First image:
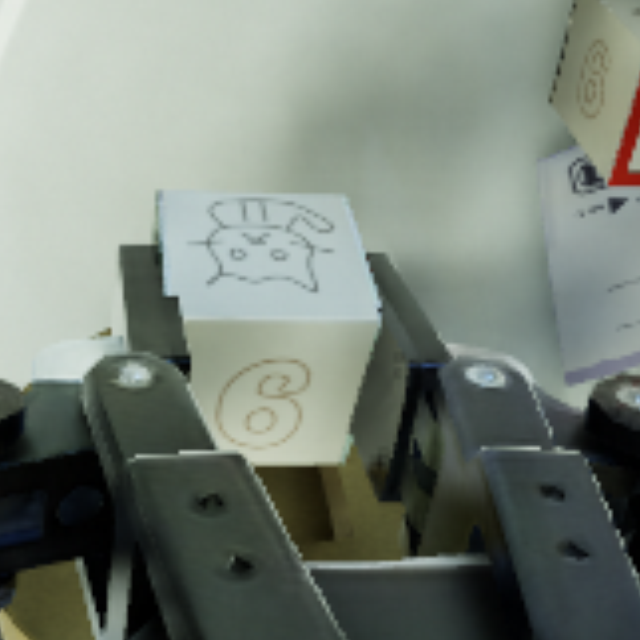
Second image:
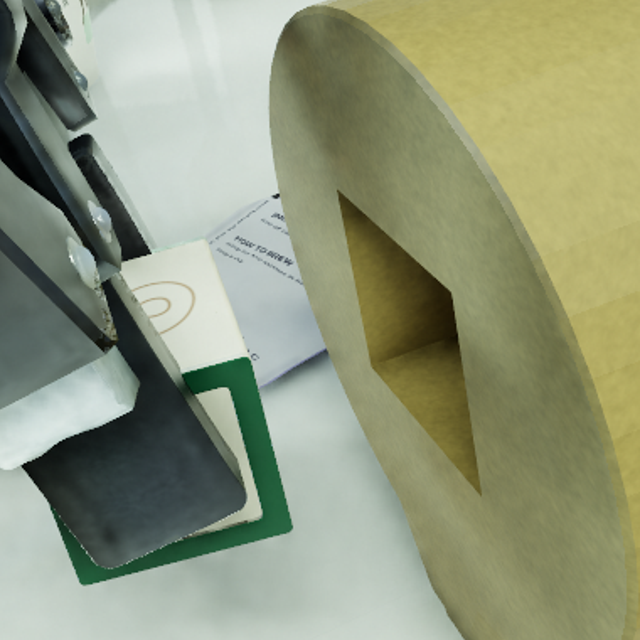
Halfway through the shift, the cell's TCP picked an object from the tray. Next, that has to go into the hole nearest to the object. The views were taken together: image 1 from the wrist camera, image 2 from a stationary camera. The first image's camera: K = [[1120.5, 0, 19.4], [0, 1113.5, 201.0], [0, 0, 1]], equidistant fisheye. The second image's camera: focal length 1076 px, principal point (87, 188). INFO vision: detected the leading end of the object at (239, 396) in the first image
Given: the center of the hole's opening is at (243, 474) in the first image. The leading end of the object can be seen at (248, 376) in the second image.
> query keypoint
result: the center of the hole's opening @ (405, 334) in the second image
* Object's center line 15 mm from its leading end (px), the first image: (251, 326)
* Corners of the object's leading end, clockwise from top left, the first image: (143, 331), (316, 334), (345, 466), (149, 465)
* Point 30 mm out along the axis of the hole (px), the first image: (242, 352)
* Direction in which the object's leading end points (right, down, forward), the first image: [0.00, 0.82, 0.58]
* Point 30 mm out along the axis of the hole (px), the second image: (210, 407)
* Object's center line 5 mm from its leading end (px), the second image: (213, 385)
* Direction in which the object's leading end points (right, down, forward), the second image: [0.96, -0.27, -0.05]
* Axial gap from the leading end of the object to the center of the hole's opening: 23.8 mm
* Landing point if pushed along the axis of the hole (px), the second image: (405, 318)
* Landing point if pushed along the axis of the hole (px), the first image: (240, 489)

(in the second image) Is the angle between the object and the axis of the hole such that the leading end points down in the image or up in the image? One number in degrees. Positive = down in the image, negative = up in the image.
5

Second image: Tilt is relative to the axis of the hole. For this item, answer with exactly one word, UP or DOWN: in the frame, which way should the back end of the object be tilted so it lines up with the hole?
DOWN

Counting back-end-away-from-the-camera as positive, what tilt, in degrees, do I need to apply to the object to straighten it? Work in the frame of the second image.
-7 degrees

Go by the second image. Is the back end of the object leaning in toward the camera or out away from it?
away

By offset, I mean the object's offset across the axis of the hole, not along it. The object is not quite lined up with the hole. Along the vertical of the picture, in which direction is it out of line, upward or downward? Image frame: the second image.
Upward

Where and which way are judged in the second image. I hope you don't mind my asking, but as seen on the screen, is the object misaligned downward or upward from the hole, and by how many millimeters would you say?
Upward, 2.2 mm

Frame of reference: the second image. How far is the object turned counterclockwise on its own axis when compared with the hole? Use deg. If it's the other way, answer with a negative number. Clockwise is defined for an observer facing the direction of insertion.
-2

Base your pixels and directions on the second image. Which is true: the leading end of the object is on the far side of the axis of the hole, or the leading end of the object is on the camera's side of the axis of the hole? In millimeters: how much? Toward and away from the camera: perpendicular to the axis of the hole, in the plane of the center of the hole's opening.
Camera's side, 2.9 mm

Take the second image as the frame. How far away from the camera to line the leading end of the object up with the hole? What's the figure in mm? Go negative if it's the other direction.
2.9
